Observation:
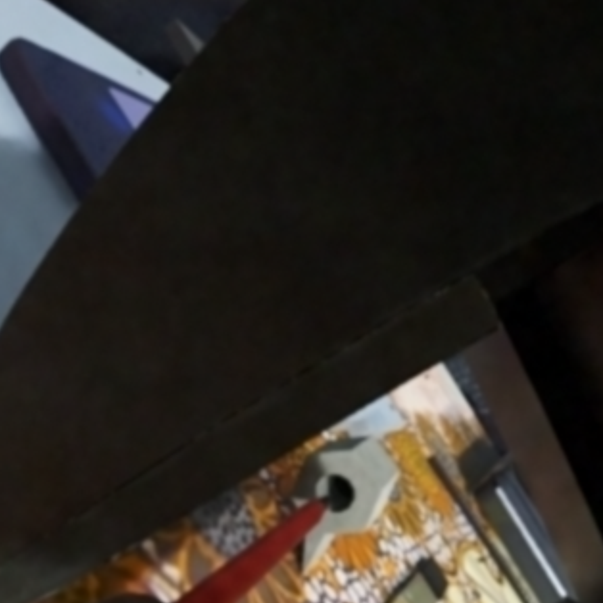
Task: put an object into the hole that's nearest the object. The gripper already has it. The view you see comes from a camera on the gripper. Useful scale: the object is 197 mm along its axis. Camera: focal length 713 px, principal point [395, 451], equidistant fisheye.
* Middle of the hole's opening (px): [335, 493]
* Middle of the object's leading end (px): [329, 498]
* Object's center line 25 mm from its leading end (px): [304, 517]
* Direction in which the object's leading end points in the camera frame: [0.17, -0.13, 0.98]
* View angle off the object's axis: 18.9 degrees
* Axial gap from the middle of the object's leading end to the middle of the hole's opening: 1.5 mm
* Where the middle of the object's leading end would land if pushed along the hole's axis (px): [331, 497]
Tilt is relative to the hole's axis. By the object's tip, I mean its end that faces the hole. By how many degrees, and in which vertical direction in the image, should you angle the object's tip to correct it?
2.8° up
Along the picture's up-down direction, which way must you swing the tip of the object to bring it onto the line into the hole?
Upward
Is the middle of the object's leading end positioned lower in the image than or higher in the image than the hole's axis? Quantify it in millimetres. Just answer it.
1.1 mm lower
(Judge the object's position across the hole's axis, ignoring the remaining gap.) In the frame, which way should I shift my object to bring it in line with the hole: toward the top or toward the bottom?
top
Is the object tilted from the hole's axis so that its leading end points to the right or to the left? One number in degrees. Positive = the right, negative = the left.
-0.8
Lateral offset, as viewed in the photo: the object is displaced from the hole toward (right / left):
Left
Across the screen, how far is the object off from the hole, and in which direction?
1.2 mm to the left
